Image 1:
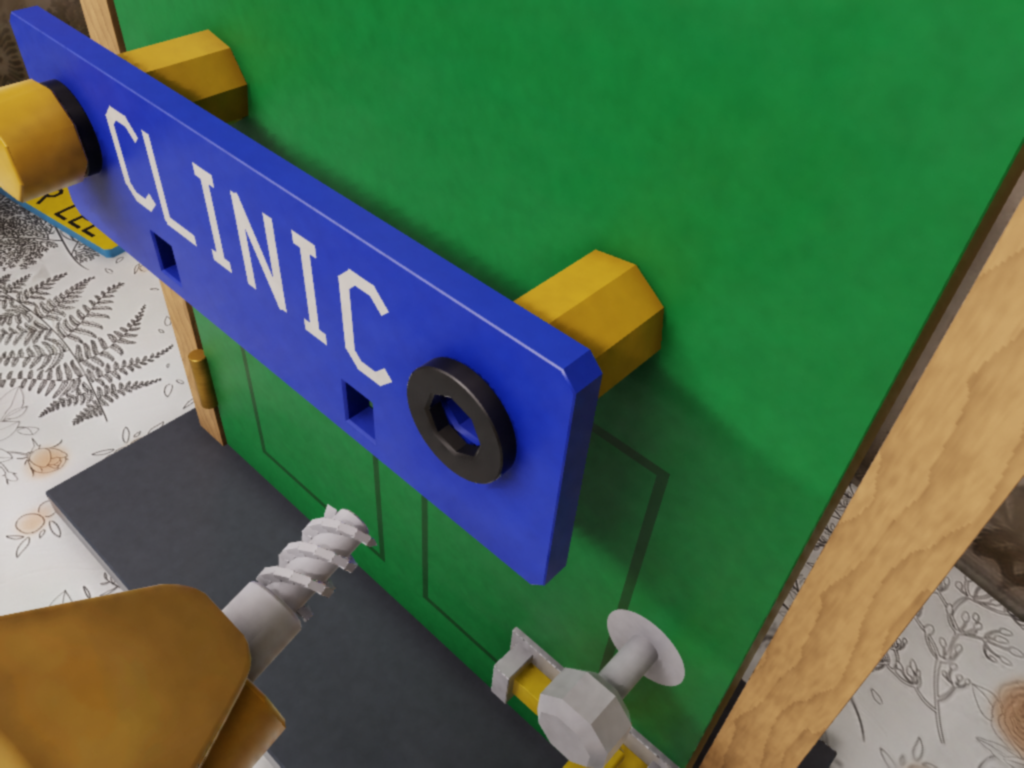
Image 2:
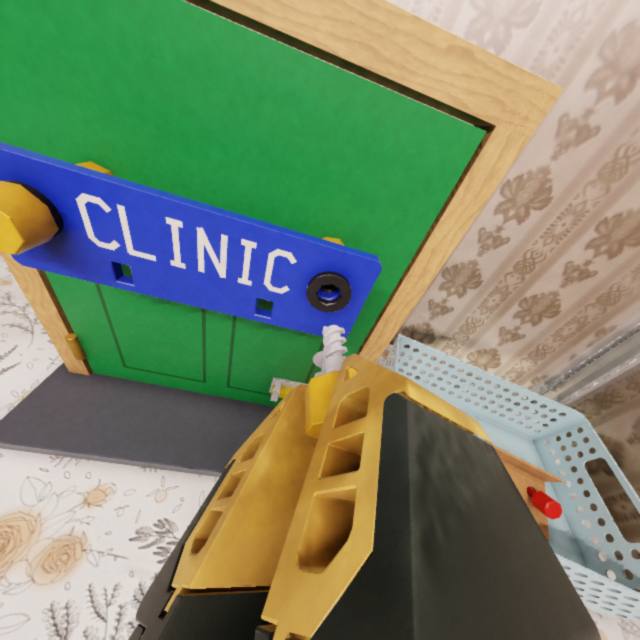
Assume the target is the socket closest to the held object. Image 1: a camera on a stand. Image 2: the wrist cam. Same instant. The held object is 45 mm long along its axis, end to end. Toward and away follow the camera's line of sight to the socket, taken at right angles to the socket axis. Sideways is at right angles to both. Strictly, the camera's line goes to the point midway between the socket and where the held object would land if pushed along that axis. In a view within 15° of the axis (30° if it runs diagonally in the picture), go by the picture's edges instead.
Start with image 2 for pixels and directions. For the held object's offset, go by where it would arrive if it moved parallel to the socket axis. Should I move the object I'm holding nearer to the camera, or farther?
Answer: I should move it nearer.

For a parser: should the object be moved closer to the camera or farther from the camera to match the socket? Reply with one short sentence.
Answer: It should be moved closer to the camera.

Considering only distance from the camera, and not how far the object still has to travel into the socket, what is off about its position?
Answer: It is too far from the camera

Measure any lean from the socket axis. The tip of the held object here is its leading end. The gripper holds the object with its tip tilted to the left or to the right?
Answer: The tip is tilted to the left.

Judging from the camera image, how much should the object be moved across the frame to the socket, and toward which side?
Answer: 2 mm toward the left

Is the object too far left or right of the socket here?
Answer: right

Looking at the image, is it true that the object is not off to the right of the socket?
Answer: No

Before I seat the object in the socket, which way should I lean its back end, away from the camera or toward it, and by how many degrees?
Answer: Toward the camera, by 10 degrees.

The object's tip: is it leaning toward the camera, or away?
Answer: toward

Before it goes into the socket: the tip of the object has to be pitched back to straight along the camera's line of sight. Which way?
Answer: Away from the lens
